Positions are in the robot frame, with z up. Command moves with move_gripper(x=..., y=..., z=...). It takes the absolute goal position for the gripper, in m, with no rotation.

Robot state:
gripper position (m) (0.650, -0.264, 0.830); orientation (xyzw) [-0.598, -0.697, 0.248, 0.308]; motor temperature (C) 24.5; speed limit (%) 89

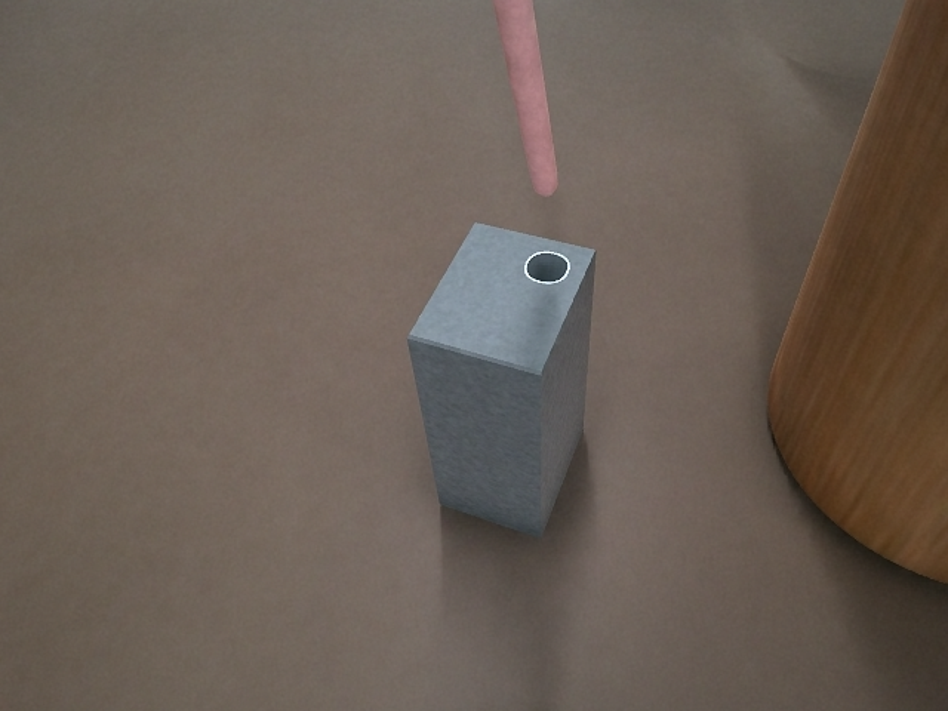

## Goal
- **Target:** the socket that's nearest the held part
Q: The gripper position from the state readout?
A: (0.650, -0.264, 0.830)
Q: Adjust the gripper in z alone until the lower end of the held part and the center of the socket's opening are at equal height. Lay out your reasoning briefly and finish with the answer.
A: Now at (0.650, -0.264, 0.830)
Move by (0.000, 0.000, -0.017)
x: 0.650 + 0.000 = 0.650
y: -0.264 + 0.000 = -0.264
z: 0.830 - 0.017 = 0.813
Answer: move_gripper(x=0.650, y=-0.264, z=0.813)
